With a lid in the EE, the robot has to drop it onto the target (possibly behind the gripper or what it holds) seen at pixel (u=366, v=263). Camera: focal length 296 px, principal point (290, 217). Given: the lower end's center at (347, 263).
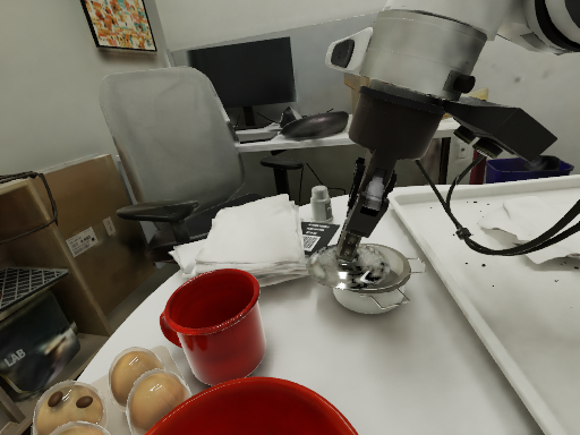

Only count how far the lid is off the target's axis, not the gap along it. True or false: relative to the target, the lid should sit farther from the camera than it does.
True
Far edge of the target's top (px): (365, 242)
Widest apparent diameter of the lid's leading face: 84 px
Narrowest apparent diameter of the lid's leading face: 47 px
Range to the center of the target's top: 38.1 cm
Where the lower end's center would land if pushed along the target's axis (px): (347, 271)
